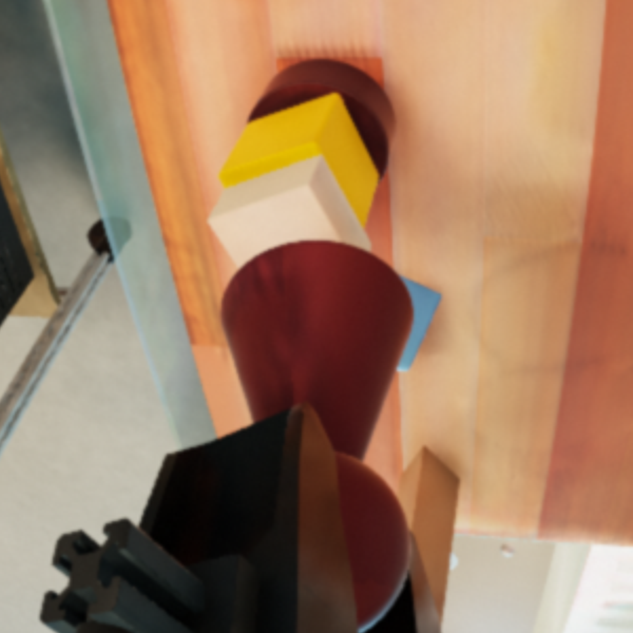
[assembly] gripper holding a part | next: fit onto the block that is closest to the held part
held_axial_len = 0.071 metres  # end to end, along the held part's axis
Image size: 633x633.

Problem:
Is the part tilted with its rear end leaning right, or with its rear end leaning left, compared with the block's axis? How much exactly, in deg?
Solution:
11° right
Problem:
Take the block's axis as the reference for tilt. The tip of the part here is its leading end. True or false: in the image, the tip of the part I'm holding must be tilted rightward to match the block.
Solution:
True
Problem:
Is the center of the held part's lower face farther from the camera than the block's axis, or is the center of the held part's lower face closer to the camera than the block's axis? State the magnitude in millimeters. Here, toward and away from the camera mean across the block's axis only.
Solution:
9.3 mm closer
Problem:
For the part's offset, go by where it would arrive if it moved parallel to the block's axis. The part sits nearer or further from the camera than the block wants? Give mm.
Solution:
Nearer, 9.3 mm.
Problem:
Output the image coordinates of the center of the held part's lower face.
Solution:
(316, 313)
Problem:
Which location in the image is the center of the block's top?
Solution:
(284, 249)
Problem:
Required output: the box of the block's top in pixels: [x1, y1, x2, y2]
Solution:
[204, 183, 364, 307]
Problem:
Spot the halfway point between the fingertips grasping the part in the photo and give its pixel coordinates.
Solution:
(319, 490)
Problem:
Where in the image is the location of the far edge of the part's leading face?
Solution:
(293, 377)
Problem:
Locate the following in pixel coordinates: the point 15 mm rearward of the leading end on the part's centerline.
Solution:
(315, 366)
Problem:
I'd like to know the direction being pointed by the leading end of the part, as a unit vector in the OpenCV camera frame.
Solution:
[-0.02, -0.70, 0.71]
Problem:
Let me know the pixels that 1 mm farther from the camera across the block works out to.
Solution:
3.3
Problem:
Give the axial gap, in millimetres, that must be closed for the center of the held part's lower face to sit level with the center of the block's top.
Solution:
26.9 mm
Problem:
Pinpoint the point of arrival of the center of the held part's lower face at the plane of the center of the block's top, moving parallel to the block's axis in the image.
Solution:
(341, 237)
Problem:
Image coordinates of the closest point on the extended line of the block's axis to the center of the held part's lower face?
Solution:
(254, 325)
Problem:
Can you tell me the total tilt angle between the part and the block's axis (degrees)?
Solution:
11
